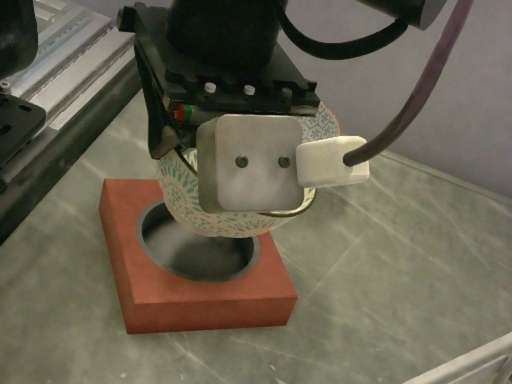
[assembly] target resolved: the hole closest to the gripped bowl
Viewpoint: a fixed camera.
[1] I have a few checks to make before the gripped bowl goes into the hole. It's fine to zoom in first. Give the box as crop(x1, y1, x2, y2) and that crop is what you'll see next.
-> crop(70, 110, 300, 340)
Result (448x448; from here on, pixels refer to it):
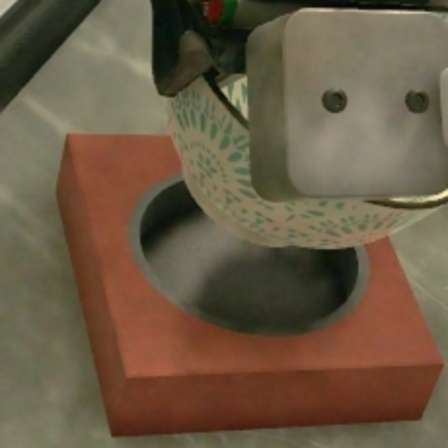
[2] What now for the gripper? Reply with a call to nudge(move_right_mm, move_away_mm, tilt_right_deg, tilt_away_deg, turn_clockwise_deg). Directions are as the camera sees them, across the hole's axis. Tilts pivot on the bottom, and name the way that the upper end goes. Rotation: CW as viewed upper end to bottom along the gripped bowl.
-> nudge(7.0, -5.1, -17, 0, 0)
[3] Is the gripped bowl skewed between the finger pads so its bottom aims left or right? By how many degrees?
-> Unclear from this view: somewhere between 61° left and 5° right. A closer look or another angle would help.
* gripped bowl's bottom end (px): (247, 189)
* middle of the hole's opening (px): (250, 246)
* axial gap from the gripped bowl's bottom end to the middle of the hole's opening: 20.9 mm
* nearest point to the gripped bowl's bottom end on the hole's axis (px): (263, 203)
